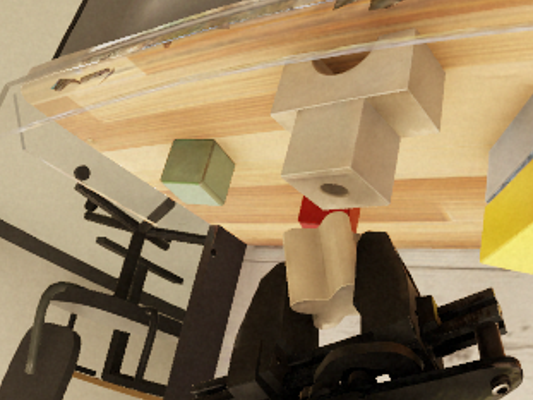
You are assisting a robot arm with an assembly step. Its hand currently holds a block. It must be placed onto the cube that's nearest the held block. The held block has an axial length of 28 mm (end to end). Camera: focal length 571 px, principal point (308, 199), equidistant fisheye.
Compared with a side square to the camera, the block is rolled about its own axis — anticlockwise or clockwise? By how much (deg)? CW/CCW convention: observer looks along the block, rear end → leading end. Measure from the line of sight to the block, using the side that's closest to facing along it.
20.6° anticlockwise
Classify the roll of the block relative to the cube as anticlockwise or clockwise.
Clockwise
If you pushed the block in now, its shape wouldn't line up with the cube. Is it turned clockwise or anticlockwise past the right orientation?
It's turned clockwise past it.
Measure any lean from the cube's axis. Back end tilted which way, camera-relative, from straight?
Toward the camera.
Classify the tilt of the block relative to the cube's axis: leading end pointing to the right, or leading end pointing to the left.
Left
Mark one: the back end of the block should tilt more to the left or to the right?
left
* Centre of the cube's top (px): (335, 191)
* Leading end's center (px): (325, 237)
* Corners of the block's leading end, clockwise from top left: (278, 233), (342, 207), (370, 241), (311, 264)
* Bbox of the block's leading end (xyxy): [278, 207, 370, 264]
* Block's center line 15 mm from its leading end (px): (332, 274)
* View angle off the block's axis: 55.7°
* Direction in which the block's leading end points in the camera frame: [-0.12, -0.78, 0.62]
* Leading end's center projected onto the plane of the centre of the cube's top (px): (335, 191)
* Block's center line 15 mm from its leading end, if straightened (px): (317, 278)
